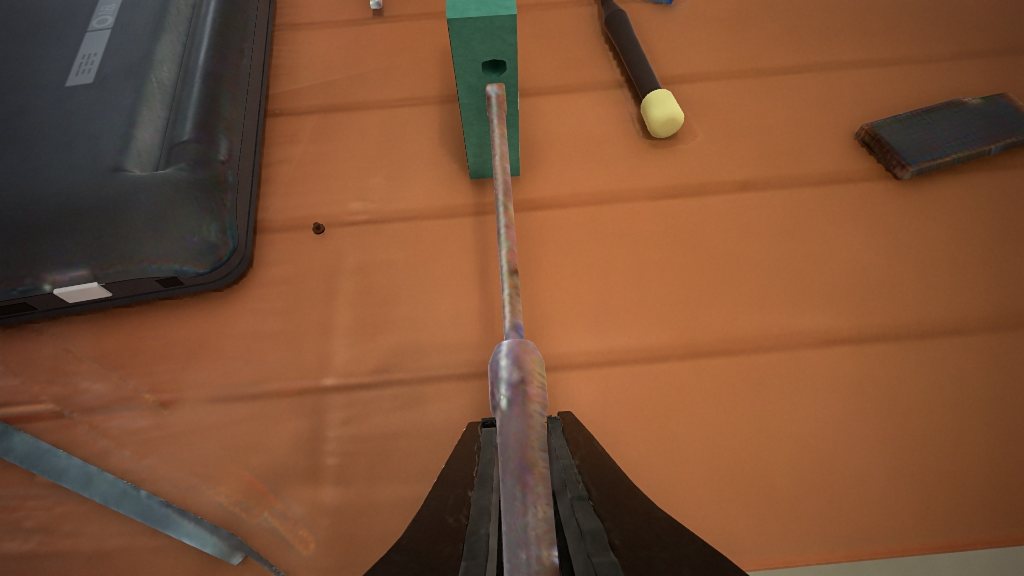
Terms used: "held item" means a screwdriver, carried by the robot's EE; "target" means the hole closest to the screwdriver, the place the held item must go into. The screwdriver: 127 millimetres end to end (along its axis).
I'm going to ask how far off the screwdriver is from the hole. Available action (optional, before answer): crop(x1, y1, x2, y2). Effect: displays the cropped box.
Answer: crop(420, 50, 570, 200)
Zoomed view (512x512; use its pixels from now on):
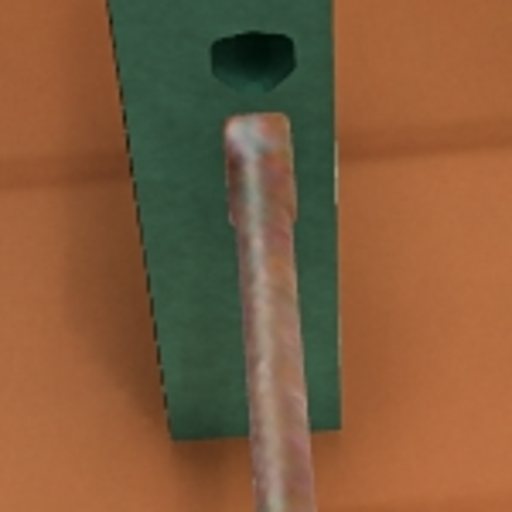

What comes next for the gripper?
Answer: Tilt the screwdriver's tail end 5° toward the camera, pivoting on its leading end. Shift the screwdriver 1.8 mm away from the camera. Then slide it straight in.

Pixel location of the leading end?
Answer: (256, 123)

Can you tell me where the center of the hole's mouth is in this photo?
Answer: (253, 64)

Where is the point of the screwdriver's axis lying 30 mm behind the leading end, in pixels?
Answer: (279, 432)

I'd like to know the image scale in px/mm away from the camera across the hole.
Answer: 10.7

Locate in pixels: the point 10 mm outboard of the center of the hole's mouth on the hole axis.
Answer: (259, 145)

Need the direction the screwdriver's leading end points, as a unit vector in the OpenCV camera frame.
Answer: [-0.07, -0.90, 0.42]

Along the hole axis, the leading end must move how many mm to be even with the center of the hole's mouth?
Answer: 9.6 mm

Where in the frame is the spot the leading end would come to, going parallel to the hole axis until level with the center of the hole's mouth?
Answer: (250, 44)

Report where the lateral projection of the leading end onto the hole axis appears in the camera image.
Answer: (259, 142)
